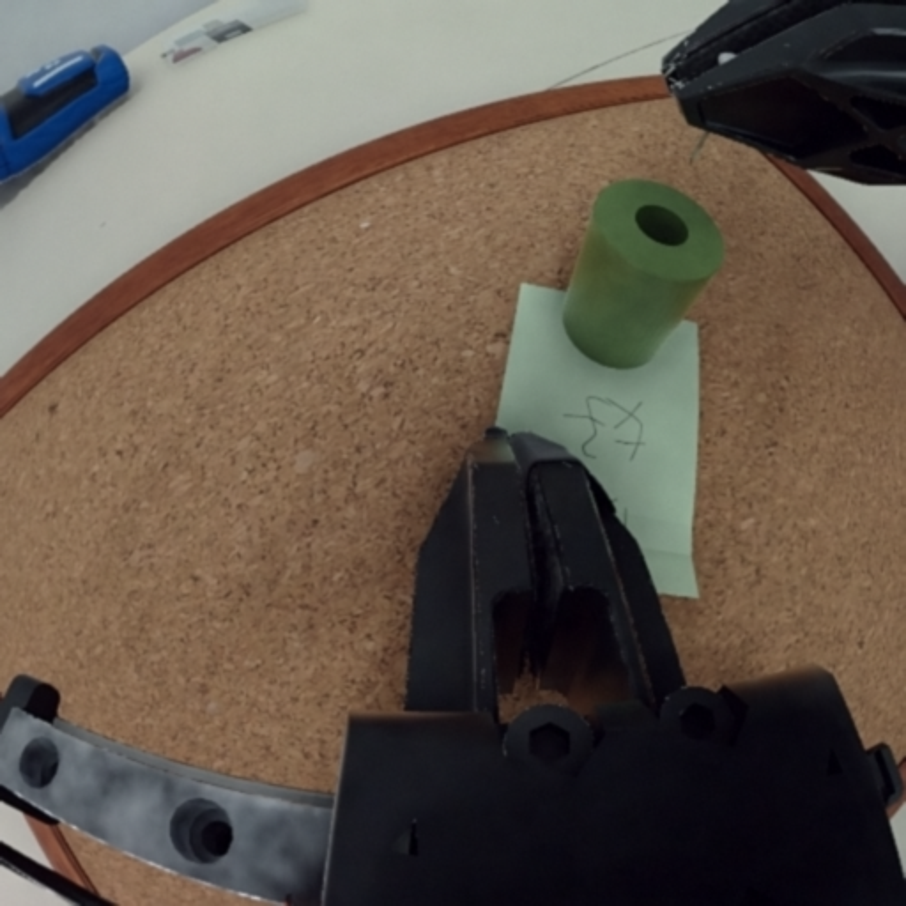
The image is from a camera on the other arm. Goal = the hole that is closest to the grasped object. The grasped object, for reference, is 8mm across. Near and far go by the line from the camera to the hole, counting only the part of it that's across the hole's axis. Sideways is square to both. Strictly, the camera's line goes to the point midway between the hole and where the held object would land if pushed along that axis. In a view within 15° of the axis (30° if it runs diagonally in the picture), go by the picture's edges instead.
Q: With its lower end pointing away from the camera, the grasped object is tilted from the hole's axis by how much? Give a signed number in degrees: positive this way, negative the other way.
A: +4
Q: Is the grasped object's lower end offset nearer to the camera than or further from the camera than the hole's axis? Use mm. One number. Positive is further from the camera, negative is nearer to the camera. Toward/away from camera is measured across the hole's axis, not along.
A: +1
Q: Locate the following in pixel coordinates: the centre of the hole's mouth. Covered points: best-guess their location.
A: (662, 224)
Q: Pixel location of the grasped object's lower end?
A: (689, 164)
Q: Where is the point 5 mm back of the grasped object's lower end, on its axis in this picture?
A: (699, 145)
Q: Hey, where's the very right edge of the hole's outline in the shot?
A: (687, 238)
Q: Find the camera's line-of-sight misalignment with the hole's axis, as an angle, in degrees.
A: 51 degrees
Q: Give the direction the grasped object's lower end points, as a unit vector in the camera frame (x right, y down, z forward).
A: [0.02, 0.19, 0.98]
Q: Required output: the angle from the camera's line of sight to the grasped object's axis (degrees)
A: 54 degrees
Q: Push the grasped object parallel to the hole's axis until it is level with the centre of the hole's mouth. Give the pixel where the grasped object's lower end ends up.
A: (662, 222)
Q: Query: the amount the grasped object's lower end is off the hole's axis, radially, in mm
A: 1 mm
